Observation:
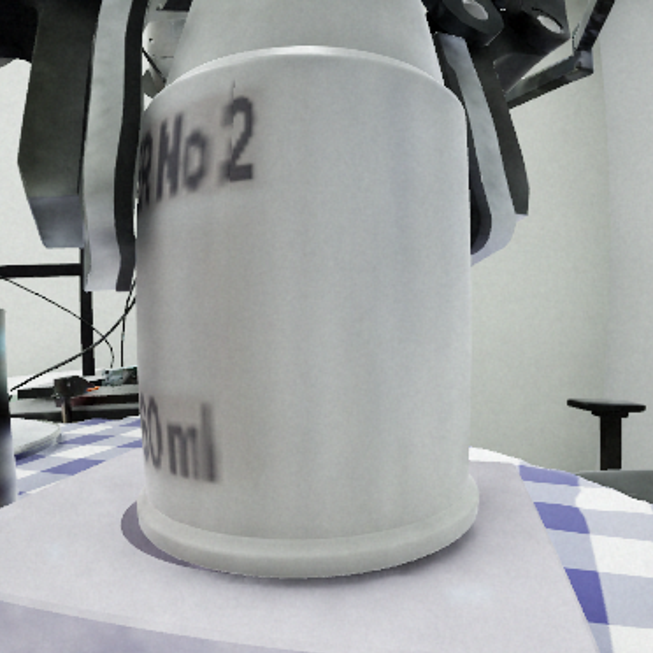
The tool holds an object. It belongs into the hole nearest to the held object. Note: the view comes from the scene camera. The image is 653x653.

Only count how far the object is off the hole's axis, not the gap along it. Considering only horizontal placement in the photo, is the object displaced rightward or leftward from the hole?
It's displaced rightward.
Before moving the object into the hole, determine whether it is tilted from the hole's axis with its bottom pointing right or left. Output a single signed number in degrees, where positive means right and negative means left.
1
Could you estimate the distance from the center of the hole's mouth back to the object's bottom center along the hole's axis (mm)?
1.9
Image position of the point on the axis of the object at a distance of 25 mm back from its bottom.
(303, 309)
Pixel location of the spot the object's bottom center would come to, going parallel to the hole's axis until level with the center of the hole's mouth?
(307, 510)
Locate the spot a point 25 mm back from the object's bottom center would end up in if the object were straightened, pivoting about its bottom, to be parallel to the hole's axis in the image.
(305, 310)
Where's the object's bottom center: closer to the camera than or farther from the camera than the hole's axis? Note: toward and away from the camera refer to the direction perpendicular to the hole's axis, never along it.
Closer
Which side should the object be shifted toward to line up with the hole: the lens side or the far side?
the far side
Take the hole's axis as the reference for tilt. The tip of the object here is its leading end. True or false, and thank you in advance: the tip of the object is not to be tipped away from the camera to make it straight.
True
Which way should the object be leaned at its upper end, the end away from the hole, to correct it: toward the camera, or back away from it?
Back away from it
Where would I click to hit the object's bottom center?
(307, 497)
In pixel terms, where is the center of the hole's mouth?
(288, 503)
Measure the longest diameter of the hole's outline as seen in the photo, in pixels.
336
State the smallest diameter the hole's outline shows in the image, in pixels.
110
